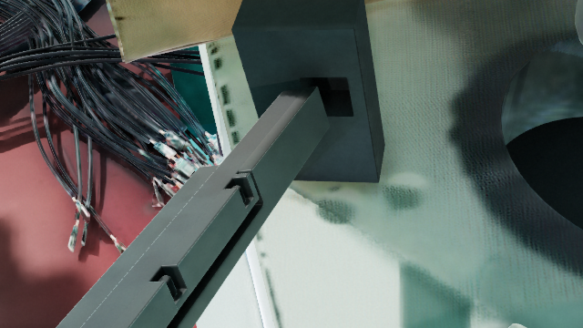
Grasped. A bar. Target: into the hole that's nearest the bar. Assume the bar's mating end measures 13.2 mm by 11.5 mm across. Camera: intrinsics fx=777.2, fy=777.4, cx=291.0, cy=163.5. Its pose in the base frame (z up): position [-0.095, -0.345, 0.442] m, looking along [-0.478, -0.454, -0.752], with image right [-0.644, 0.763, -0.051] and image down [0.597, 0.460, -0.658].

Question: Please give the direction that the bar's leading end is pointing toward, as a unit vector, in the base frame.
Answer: [-0.90, -0.32, -0.30]
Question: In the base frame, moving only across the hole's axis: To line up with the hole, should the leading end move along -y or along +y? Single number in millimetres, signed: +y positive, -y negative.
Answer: 4.0
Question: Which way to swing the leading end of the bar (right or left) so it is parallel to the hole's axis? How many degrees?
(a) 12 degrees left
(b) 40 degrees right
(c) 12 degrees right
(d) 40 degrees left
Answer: a
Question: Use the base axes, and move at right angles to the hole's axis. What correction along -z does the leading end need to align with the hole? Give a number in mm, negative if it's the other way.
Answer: 3.6
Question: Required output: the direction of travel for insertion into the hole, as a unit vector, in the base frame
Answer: [-0.87, -0.48, 0.00]
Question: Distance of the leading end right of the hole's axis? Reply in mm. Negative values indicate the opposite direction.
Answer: -5.1
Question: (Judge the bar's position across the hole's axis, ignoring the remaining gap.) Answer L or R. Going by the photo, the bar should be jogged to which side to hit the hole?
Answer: R
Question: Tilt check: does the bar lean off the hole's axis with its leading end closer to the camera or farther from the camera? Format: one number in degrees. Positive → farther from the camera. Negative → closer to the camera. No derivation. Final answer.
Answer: 15
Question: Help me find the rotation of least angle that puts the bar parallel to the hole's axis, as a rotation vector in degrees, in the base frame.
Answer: [-8, 15, 9]
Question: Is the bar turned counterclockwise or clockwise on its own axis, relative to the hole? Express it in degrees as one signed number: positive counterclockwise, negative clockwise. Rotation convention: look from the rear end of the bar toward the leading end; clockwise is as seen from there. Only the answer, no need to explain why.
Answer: 12
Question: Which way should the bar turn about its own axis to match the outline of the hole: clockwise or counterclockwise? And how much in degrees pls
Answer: 12 degrees clockwise
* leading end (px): (306, 108)
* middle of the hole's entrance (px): (327, 97)
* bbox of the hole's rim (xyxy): [299, 77, 354, 116]
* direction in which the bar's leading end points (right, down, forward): [0.35, -0.49, 0.80]
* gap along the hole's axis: 9.1 mm
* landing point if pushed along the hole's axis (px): (311, 87)
